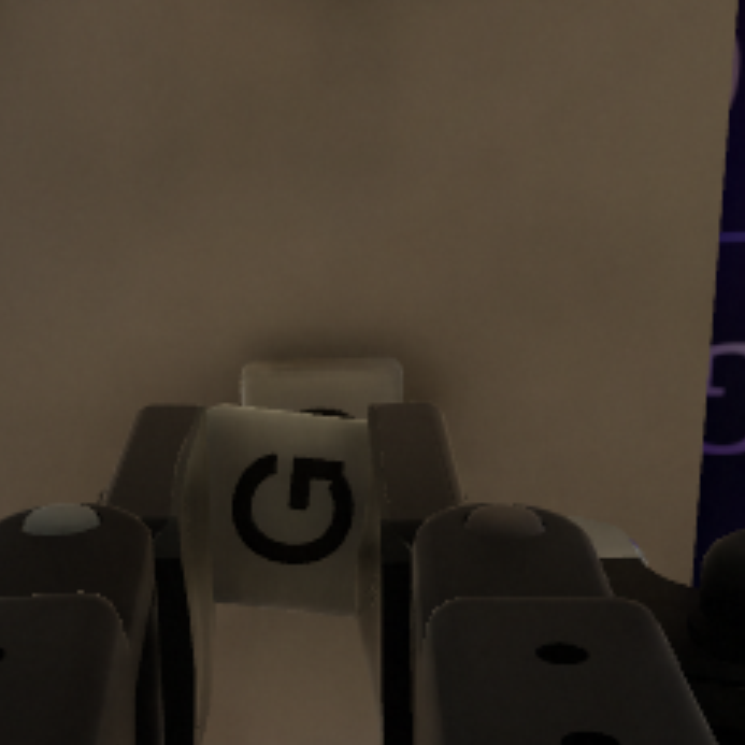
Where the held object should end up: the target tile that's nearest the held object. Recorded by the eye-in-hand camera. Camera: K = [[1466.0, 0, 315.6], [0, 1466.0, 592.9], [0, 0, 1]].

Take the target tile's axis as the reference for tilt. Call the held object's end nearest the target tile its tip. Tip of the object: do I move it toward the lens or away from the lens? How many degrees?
Toward the lens, 19°
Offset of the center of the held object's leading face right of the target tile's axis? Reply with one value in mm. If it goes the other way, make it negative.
-3
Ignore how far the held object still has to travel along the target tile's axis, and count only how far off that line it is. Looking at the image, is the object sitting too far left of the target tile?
Yes
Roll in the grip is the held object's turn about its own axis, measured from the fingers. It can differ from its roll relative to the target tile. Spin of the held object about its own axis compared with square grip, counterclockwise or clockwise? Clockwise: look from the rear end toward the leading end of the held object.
clockwise
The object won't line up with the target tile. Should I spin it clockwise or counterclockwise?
Spin it 8° counterclockwise.
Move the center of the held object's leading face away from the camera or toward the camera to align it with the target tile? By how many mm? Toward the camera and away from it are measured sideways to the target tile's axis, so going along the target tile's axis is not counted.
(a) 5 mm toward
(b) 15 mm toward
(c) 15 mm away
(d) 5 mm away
d
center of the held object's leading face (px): (294, 509)
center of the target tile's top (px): (323, 446)
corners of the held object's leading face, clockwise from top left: (208, 402), (401, 424), (378, 615), (188, 593)
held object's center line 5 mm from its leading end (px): (293, 514)
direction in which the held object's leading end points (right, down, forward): [0.00, -0.14, 0.99]
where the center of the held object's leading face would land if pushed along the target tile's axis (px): (301, 408)
